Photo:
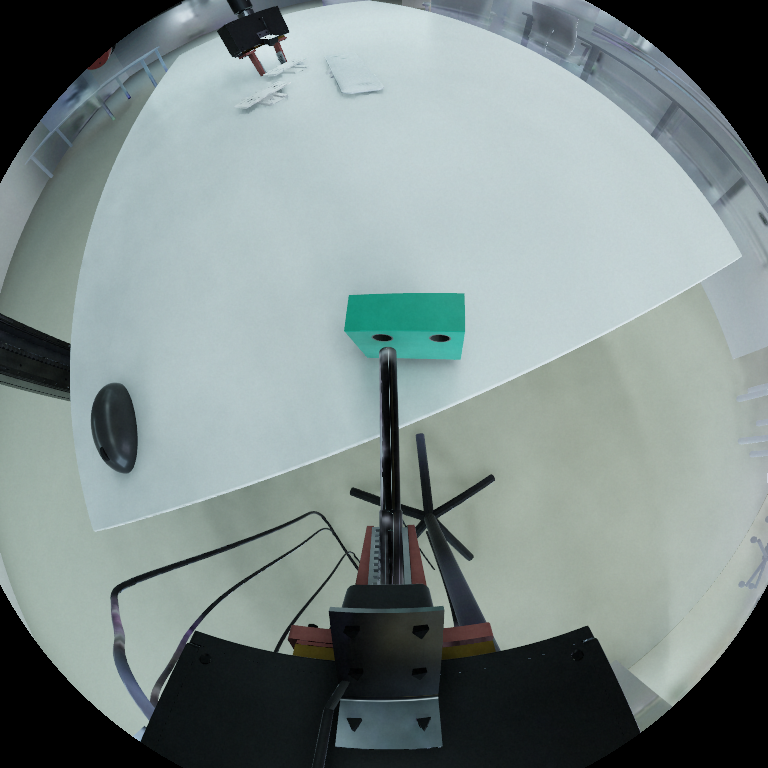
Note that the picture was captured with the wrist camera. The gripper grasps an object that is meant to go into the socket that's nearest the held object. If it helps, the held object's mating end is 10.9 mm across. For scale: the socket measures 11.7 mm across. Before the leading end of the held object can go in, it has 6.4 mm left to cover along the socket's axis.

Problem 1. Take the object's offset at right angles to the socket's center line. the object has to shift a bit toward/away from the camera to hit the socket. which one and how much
toward, 3.4 mm
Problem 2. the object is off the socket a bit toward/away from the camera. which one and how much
away, 3.4 mm
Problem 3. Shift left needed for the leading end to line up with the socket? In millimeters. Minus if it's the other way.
3.9
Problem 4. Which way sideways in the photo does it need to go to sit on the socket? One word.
left
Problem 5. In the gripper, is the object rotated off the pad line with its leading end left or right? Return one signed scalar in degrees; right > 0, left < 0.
0.4
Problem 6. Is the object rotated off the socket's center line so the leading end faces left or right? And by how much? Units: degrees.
4.9 deg left
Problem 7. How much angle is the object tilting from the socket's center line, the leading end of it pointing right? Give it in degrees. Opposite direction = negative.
-4.9
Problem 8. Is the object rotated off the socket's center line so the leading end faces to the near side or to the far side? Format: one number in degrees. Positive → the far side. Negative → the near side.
9.5
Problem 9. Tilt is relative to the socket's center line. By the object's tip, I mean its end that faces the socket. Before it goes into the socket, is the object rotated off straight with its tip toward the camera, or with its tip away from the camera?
It's rotated with its tip away from the camera.
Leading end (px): [387, 349]
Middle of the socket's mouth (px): [382, 337]
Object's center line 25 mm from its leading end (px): [388, 387]
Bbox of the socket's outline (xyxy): [373, 334, 391, 341]
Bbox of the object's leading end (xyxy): [379, 345, 396, 353]
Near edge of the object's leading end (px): [387, 345]
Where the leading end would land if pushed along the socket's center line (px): [388, 340]
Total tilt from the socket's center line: 10.6 deg
